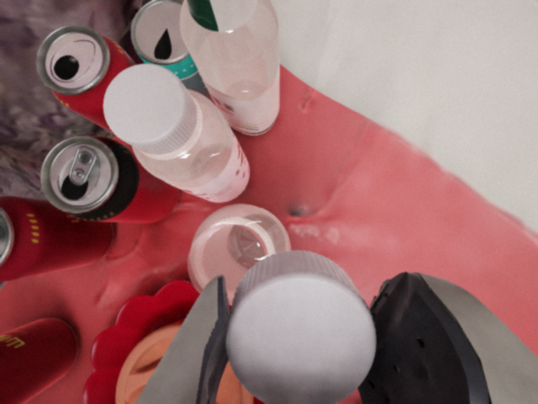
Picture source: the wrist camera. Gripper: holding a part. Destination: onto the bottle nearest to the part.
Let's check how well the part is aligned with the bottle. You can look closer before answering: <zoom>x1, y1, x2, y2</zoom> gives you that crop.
<zoom>160, 84, 480, 404</zoom>
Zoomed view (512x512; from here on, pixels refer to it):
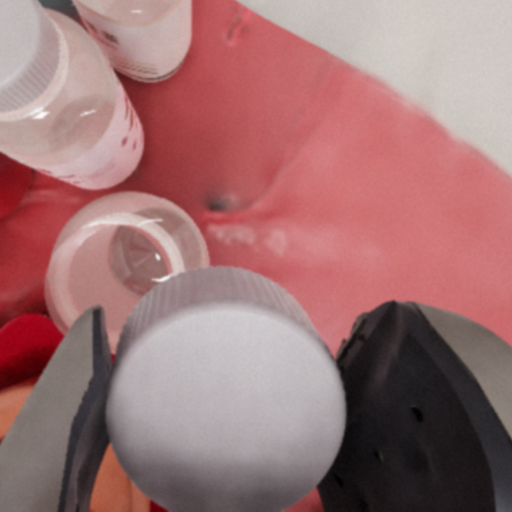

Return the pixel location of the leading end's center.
(217, 363)

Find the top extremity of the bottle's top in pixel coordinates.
(117, 215)

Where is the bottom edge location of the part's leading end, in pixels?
(216, 455)

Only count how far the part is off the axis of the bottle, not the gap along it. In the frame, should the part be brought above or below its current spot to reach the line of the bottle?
Above

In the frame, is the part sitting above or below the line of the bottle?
Below

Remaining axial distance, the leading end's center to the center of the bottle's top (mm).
Can't tell exactly from nearly end-on: probably 36 to 51 mm. A side view would help.

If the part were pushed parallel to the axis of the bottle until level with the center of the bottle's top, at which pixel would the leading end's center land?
(208, 317)

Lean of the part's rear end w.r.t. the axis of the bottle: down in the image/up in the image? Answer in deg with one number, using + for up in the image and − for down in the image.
-13

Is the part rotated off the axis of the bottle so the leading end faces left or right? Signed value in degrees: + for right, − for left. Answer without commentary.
-1

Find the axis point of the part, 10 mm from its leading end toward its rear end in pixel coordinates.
(221, 392)

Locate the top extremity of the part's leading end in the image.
(218, 264)

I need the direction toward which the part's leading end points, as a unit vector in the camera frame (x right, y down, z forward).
[0.01, -0.13, 0.99]

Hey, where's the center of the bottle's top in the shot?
(117, 280)
